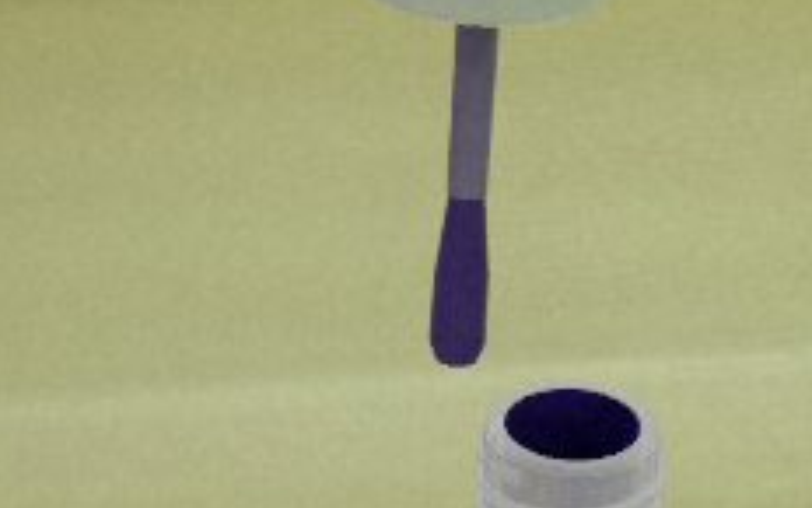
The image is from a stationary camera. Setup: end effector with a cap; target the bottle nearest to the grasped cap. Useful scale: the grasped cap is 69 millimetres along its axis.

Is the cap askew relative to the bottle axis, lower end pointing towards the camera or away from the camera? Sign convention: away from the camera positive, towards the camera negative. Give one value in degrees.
-5
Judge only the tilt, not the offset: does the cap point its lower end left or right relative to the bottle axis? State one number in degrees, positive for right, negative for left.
-2
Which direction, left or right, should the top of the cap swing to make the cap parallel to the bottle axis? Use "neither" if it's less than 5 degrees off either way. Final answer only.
neither
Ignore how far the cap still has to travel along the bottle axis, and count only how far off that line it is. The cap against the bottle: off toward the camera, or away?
away
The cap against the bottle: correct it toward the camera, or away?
toward the camera
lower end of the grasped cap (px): (456, 358)
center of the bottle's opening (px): (572, 422)
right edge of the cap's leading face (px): (485, 360)
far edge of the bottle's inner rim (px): (573, 387)
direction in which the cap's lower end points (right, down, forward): [-0.08, 0.89, 0.45]
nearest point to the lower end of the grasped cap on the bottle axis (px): (574, 390)
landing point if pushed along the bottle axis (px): (455, 390)
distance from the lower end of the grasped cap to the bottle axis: 8.8 mm
